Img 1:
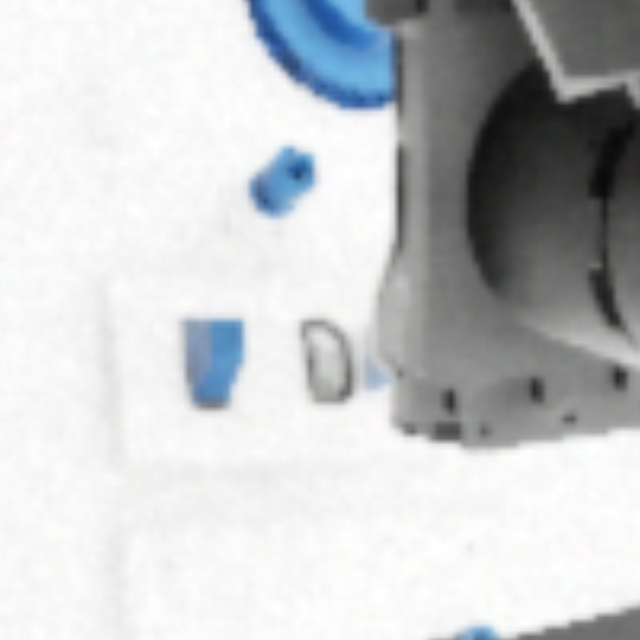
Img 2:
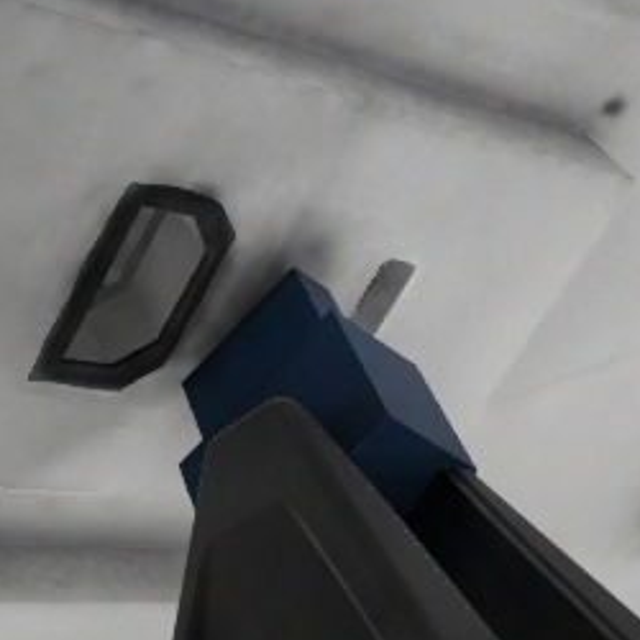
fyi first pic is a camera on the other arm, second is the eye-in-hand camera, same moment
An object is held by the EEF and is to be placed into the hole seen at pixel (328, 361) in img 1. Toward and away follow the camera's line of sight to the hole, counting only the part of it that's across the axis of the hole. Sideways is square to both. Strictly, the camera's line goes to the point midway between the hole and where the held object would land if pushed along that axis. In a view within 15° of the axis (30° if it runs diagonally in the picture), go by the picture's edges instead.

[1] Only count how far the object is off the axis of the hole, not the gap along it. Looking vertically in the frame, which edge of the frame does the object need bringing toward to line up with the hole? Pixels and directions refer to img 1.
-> The top edge
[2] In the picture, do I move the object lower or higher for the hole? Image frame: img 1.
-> Move it higher in the picture.
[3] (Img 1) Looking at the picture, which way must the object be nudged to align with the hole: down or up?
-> Up
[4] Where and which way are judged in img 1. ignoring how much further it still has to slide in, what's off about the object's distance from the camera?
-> it's too far
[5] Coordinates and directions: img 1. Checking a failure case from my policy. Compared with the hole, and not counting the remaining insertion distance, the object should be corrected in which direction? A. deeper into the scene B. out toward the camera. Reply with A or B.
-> B
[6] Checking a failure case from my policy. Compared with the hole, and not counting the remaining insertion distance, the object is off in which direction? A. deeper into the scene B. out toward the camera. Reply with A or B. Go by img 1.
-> A
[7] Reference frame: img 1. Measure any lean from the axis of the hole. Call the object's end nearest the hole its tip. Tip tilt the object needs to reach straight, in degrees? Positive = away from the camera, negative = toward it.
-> -11°
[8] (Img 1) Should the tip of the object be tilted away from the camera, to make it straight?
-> No
